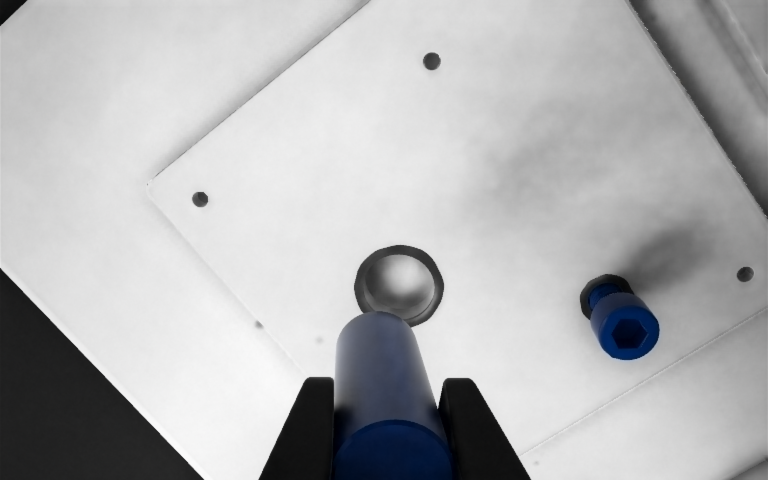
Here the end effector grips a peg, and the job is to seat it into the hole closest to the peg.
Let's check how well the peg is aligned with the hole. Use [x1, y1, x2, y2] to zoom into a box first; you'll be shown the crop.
[190, 120, 550, 480]
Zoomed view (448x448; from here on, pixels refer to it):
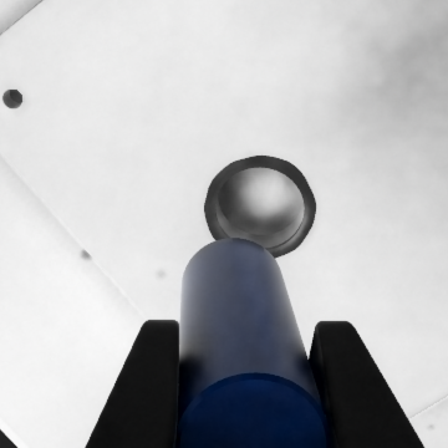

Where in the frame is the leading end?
(232, 286)

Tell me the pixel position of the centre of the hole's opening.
(259, 209)

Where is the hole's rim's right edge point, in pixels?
(304, 213)

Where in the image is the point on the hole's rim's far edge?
(255, 250)

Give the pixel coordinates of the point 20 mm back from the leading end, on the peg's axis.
(238, 335)

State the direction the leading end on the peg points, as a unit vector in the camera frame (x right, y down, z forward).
[-0.05, -0.18, 0.98]

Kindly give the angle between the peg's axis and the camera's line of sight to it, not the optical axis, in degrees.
20

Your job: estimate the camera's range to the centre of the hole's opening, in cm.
16.8 cm

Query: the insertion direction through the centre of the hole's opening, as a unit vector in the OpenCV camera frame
[0.05, -0.31, 0.95]

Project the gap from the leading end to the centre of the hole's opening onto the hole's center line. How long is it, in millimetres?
31.4 mm

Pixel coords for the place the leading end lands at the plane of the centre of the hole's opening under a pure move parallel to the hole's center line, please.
(241, 211)

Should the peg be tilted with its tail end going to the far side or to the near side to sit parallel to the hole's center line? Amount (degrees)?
8° to the far side

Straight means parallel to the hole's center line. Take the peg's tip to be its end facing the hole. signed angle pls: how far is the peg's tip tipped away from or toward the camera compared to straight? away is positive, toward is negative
+8°

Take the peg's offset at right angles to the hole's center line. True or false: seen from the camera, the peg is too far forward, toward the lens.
False

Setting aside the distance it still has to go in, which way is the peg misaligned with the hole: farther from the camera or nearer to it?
Farther

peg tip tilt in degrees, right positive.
-5

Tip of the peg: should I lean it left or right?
Right.
